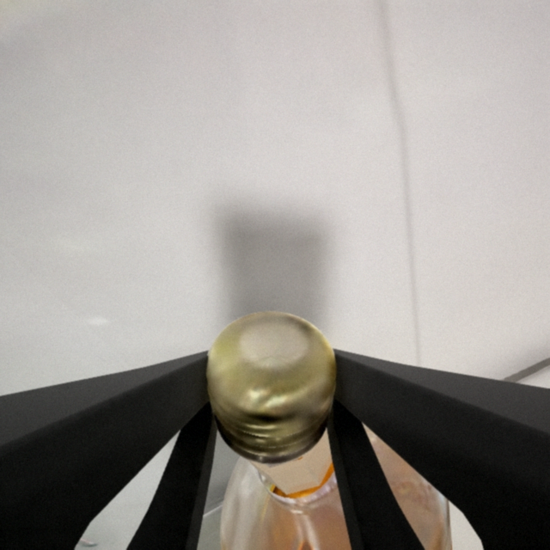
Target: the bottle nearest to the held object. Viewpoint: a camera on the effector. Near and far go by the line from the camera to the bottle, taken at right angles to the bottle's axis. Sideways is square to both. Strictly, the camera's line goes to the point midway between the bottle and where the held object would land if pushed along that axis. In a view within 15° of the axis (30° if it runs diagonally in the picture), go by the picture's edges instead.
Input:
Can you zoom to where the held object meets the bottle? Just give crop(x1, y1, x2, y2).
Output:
crop(160, 330, 350, 520)
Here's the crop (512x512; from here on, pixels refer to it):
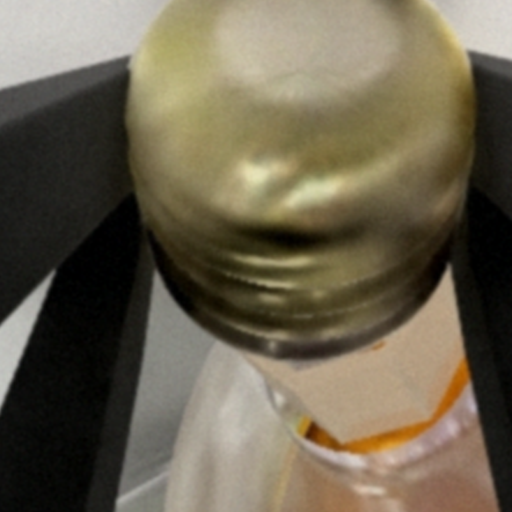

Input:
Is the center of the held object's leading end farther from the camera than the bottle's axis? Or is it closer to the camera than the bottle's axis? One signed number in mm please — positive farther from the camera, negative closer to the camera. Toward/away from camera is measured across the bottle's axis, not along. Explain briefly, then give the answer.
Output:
Bottom at (301, 191), bottle at (324, 254)
Gap along the axis ≈ 7.7 mm
Pushed straight on, it lands at (326, 230)
Its miss has a component of 17.2 px farther from the camera
Scale that way ≈ 9.49 px/mm
Offset = 17.2 / 9.49 = 1.8 mm
Answer: +1.8

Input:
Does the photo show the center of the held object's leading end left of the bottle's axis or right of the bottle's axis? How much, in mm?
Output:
1.4 mm right

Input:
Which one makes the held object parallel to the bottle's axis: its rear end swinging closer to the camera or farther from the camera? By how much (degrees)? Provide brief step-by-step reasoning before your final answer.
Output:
Bottom at (301, 191)
10 mm back along its center line: (304, 132)
If it were straight, that would be at (264, 134)
The difference has a component of 18.7 px closer to the camera
At about 9.61 px/mm, that's 18.7 / 9.61 = 1.9 mm
Its rear end leans asin(1.9 / 10) = 11° that way, so its bottom points farther from the camera
Answer: 11 deg farther

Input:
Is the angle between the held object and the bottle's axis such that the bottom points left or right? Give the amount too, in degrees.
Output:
16 deg left

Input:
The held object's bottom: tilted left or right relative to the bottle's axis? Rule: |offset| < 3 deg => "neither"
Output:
left
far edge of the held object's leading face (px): (233, 75)
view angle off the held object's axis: 28 deg
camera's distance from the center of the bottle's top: 9.0 cm
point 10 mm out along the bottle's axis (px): (290, 203)
